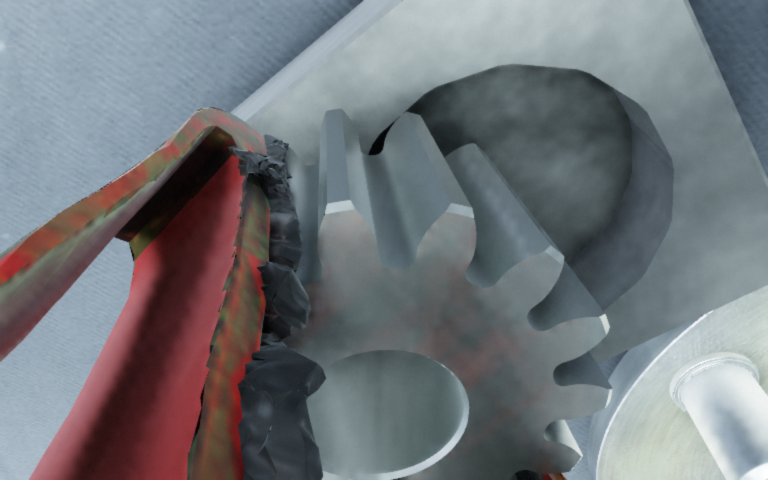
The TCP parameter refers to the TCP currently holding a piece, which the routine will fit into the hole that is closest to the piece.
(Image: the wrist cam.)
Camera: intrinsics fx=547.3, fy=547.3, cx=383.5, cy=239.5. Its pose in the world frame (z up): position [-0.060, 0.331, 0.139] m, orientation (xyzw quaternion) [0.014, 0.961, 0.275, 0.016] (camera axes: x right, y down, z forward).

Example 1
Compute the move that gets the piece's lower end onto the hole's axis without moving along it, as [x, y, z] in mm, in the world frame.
[-20.1, -0.7, 0.0]
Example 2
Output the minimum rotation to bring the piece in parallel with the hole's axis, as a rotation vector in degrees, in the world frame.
[-3, 7, 0]
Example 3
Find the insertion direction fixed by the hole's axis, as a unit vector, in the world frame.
[0.00, 0.00, -1.00]
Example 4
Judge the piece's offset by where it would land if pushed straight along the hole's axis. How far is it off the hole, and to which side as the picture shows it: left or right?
20 mm to the left
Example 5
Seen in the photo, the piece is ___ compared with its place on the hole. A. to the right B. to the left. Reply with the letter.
B
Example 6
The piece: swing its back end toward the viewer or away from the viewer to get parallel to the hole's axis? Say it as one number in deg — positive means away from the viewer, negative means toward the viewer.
+2
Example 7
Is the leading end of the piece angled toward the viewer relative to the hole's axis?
No
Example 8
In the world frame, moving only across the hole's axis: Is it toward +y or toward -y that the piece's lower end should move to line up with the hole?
-y
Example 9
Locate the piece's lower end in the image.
[362, 268]
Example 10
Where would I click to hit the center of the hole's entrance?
[508, 225]
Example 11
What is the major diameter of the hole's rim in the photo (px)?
328 px
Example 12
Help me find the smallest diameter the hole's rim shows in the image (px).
272 px
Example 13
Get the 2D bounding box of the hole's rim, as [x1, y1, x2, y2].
[351, 64, 673, 343]
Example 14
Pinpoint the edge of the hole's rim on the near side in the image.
[502, 64]
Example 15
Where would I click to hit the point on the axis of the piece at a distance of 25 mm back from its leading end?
[380, 414]
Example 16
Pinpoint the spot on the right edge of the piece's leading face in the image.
[524, 240]
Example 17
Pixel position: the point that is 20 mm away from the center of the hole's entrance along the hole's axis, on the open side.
[539, 317]
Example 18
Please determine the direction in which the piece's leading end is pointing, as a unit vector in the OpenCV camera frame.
[-0.09, -0.47, 0.88]
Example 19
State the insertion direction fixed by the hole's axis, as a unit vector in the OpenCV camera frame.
[0.02, -0.53, 0.85]
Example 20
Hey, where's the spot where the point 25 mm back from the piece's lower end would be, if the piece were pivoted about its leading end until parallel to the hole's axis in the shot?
[347, 427]
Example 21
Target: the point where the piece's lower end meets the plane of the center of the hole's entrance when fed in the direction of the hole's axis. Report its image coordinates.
[366, 232]
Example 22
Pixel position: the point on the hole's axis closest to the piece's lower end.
[520, 261]
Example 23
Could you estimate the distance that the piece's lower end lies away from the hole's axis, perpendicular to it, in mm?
20 mm
